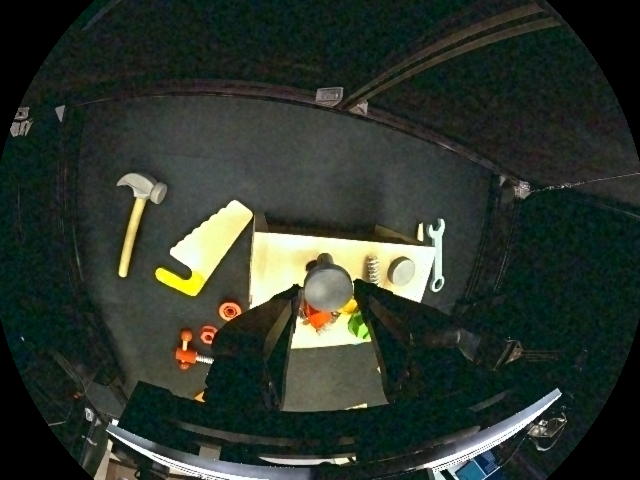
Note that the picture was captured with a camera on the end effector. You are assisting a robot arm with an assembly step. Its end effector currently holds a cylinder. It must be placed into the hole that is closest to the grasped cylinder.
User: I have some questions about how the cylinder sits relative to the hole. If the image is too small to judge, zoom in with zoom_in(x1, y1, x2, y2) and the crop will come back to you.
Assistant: zoom_in(270, 220, 370, 320)
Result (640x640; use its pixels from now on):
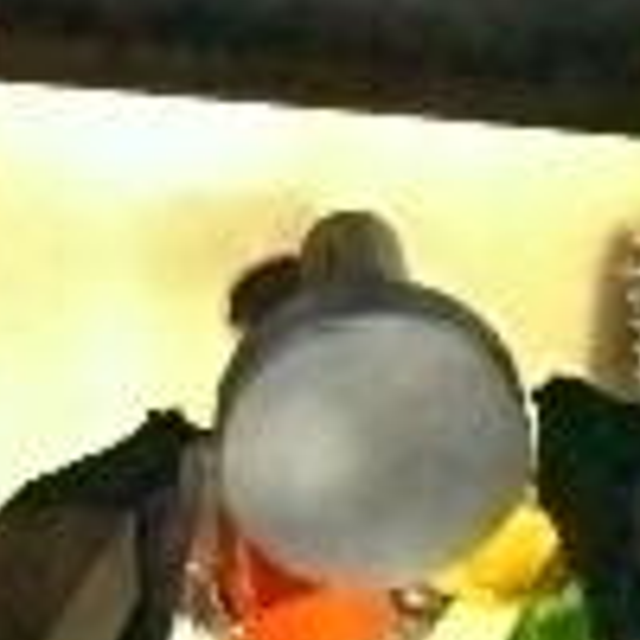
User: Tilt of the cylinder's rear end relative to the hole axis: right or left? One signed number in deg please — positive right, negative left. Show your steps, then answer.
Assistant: Leading end at (351, 257)
50 mm back along its center line: (371, 441)
If it were straight, that would be at (502, 420)
The difference has a component of 125.3 px left
At about 9.14 px/mm, that's 125.3 / 9.14 = 13.7 mm
Its rear end leans asin(13.7 / 50) = 16° that way, so its leading end points right
Final answer: -16
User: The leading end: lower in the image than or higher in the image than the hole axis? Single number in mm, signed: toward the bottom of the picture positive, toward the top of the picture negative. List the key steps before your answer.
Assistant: Leading end at (351, 257), hole at (282, 310)
Gap along the axis ≈ 11.3 mm
Pushed straight in, it lands at (326, 229)
Its miss has a component of 75.5 px toward the top of the picture
Scale that way ≈ 6.56 px/mm
Offset = 75.5 / 6.56 = 11.5 mm
Final answer: -11.5
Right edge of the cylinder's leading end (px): (404, 256)
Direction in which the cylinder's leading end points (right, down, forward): [-0.02, -0.30, 0.96]
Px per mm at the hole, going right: 6.8
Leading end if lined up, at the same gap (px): (304, 341)
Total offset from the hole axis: 13.3 mm
